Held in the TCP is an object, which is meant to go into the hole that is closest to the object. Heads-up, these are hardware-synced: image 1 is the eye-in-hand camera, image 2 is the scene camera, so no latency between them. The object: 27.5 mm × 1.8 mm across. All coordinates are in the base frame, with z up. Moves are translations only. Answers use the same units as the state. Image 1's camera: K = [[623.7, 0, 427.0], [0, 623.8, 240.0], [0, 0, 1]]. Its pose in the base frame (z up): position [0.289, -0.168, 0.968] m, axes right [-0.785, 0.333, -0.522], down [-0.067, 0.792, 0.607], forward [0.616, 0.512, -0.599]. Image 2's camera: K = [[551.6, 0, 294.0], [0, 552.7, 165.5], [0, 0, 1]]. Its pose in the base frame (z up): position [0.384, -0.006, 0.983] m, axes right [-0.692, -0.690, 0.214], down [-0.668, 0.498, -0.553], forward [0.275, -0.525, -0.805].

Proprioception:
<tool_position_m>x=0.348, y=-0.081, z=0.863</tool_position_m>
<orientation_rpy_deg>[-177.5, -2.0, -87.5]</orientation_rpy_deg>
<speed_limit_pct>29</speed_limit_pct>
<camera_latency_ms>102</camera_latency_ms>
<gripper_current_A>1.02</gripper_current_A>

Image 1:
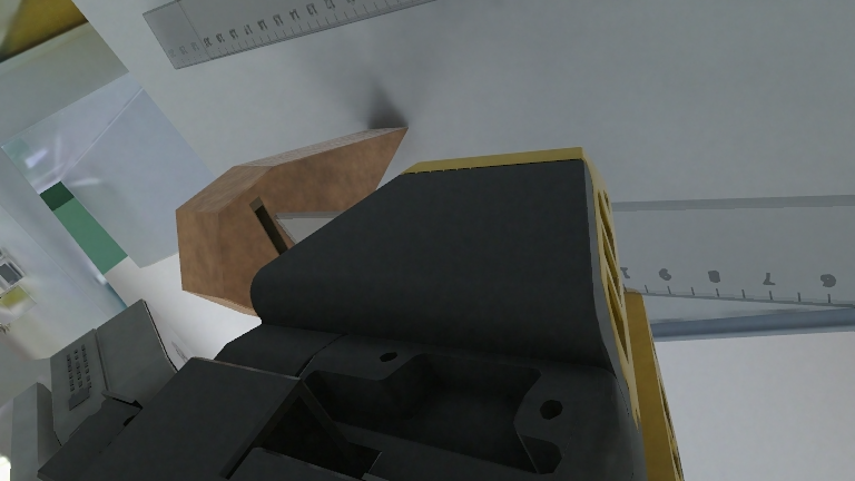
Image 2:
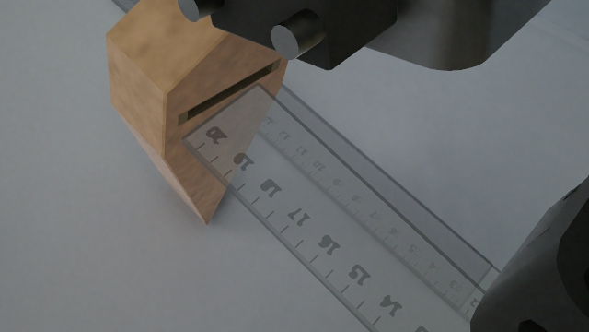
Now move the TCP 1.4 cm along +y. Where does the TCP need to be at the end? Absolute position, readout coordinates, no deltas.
x=0.348, y=-0.067, z=0.863
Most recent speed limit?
29%
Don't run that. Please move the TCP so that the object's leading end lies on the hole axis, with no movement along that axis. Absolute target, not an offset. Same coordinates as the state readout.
x=0.348, y=-0.085, z=0.868
